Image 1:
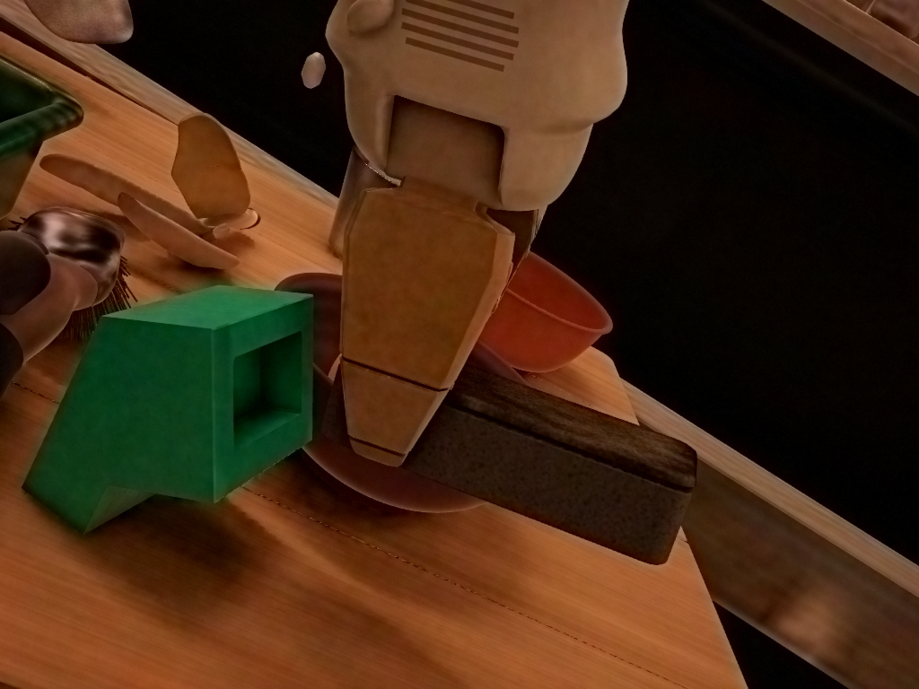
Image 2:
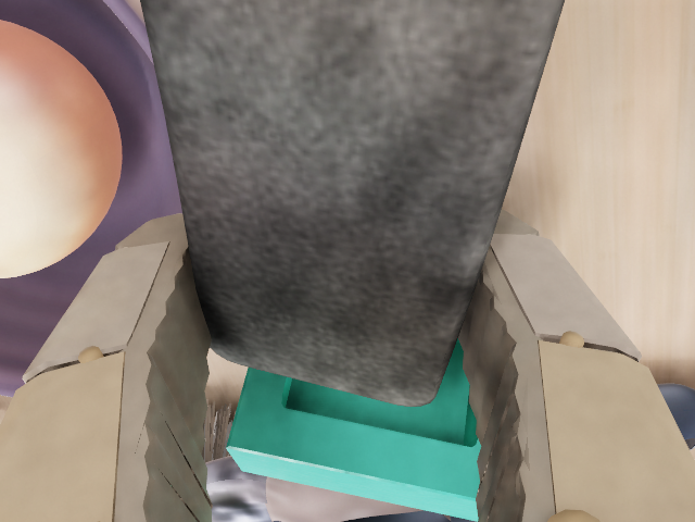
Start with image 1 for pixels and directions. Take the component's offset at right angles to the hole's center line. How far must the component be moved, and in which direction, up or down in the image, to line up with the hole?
6 mm down
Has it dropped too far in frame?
No
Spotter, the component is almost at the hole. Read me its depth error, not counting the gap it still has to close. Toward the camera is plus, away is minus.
-13 mm
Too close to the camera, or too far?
Too far.
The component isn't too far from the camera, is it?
Yes, it is.
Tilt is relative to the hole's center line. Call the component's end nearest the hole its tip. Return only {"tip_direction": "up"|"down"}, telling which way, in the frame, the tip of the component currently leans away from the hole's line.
{"tip_direction": "up"}
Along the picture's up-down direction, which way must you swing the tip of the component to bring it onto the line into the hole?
Downward
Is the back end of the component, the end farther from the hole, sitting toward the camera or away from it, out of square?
Away from it
